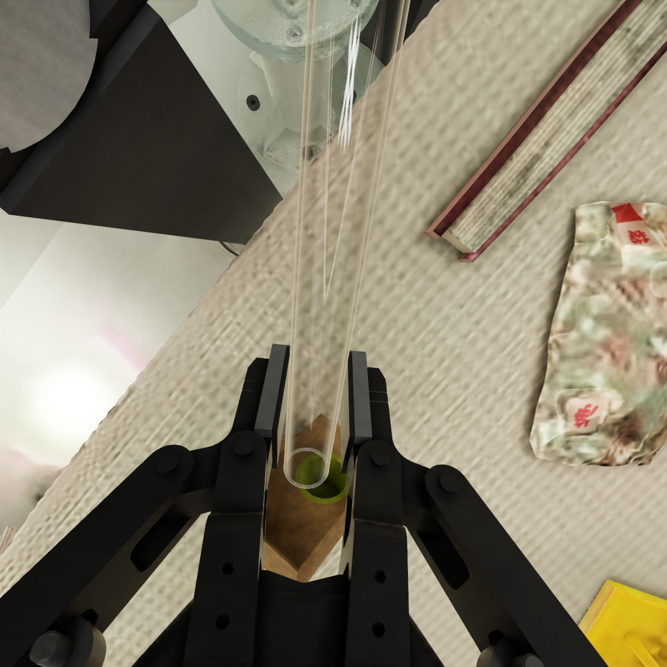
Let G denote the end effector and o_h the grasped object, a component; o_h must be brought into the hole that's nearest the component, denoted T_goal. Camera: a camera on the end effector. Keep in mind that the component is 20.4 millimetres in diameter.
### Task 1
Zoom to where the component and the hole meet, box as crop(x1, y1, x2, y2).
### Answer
crop(180, 370, 400, 590)
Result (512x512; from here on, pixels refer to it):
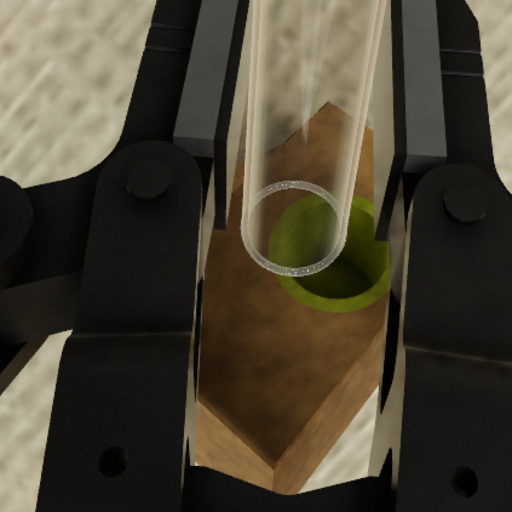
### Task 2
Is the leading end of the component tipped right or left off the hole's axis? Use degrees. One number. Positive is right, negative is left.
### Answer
-1
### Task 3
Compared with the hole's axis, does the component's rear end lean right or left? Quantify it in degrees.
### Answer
right, 1°
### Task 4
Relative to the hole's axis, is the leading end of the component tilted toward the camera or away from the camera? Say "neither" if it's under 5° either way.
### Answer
neither
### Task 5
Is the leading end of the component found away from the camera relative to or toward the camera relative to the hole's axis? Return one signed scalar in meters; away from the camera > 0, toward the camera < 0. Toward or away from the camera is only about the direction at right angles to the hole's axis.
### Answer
-0.0018
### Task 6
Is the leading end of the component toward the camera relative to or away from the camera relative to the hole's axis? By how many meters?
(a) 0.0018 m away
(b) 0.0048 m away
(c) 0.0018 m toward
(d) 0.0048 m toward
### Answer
c
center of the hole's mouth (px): [335, 248]
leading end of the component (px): [294, 228]
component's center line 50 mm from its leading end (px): [314, 45]
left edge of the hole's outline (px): [282, 242]
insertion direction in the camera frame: [-0.09, 0.78, 0.62]
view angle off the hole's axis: 32°
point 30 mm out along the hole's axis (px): [348, 154]
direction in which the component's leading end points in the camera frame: [-0.11, 0.79, 0.61]
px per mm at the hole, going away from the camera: 4.5
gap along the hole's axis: 0.0082 m
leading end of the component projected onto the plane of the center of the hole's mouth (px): [292, 252]
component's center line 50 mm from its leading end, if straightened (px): [308, 47]
